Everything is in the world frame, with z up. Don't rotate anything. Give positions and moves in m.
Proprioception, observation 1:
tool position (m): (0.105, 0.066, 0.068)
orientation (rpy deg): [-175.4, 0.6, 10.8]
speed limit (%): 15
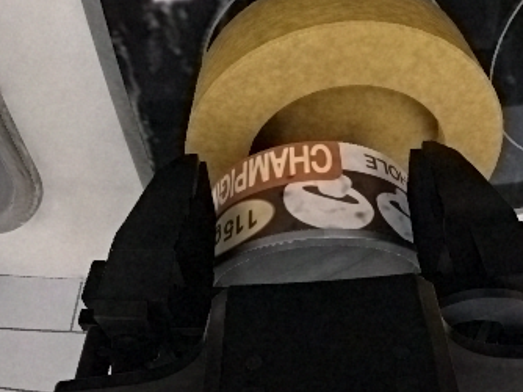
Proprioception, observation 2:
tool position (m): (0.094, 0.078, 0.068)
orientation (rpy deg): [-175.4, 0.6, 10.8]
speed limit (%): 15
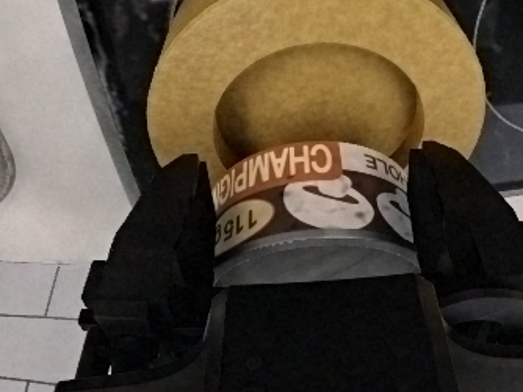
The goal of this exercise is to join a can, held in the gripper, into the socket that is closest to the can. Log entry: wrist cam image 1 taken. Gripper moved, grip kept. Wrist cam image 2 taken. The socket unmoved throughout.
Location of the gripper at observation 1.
(0.105, 0.066, 0.068)
